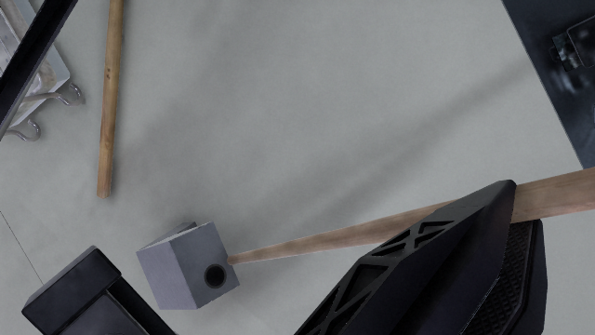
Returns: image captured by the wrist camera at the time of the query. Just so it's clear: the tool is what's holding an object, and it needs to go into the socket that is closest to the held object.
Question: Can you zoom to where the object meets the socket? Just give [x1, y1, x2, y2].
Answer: [180, 210, 280, 310]
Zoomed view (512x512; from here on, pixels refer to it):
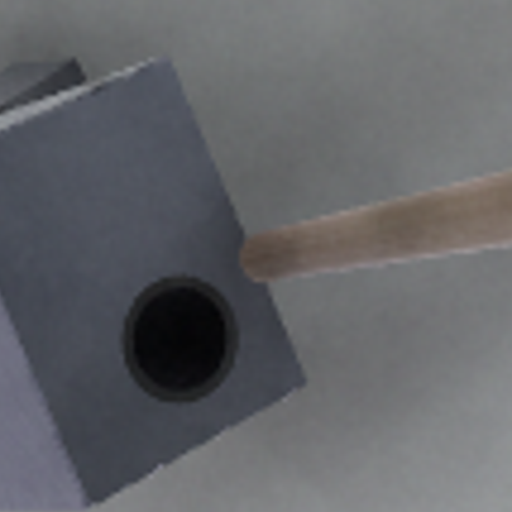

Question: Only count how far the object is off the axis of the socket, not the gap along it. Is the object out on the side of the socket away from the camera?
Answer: Yes

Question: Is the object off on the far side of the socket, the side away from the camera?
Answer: Yes

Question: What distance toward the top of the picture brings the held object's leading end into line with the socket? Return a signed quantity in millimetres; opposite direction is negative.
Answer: -7

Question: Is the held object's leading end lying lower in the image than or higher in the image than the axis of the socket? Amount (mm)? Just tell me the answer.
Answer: higher, 7 mm
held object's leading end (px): [260, 257]
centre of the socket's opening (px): [180, 339]
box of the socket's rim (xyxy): [133, 287, 226, 390]
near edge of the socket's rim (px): [133, 346]
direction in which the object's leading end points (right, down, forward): [-0.55, 0.24, 0.80]
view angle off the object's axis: 26°
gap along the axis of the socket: 5 mm
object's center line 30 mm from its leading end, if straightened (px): [410, 230]
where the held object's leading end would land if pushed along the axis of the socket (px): [239, 261]
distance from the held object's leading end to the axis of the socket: 10 mm
